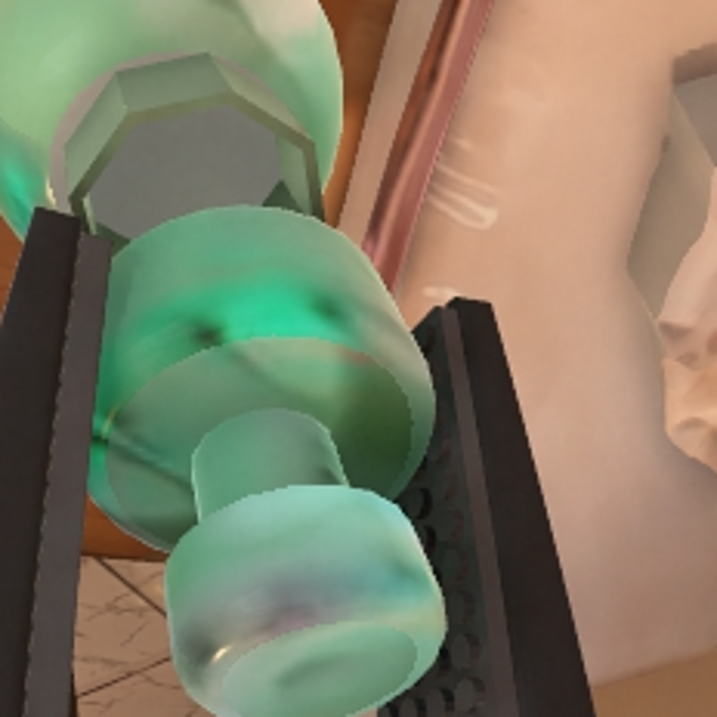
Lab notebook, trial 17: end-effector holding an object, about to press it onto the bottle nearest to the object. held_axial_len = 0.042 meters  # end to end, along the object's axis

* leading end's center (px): (234, 343)
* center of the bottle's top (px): (201, 215)
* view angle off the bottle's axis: 28 degrees
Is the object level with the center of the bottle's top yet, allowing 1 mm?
no
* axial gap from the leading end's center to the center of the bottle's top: 6.2 mm
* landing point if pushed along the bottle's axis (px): (222, 312)
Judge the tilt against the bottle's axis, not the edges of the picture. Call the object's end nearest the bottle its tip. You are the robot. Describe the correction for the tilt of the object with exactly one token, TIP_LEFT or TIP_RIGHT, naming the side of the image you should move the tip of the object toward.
TIP_LEFT
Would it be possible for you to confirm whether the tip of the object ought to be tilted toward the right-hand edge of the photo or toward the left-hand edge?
It ought to be tilted toward the left-hand edge.
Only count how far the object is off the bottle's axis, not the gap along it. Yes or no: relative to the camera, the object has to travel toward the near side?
Yes
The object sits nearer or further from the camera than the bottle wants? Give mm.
Further, 12.4 mm.
